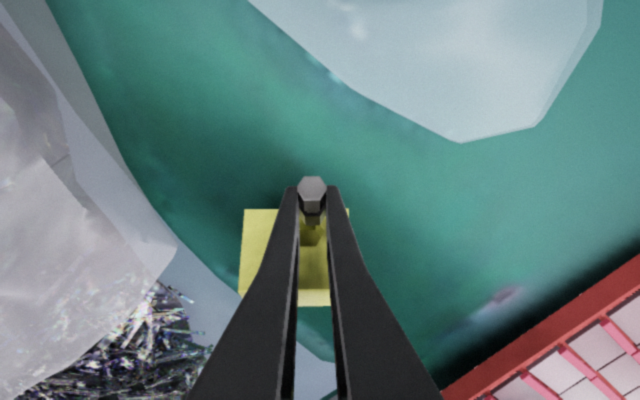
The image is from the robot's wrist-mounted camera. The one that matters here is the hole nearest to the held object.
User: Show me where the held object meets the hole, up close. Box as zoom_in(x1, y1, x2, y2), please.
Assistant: zoom_in(260, 160, 360, 260)
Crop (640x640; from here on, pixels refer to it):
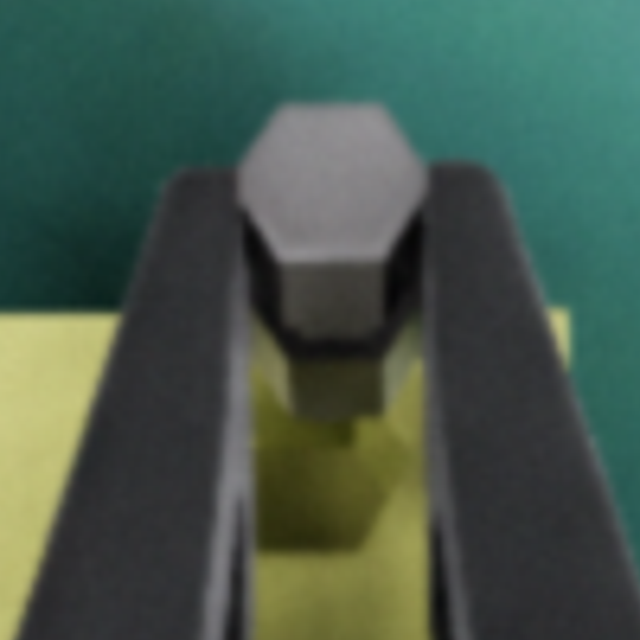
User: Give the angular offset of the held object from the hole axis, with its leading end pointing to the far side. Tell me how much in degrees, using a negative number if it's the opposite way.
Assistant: -0.5
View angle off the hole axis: 22.3 degrees
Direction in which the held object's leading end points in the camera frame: [0.00, 0.46, 0.89]
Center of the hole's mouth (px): [301, 460]
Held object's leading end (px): [337, 352]
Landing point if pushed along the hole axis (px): [337, 432]
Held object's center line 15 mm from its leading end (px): [332, 223]
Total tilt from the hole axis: 0.8 degrees
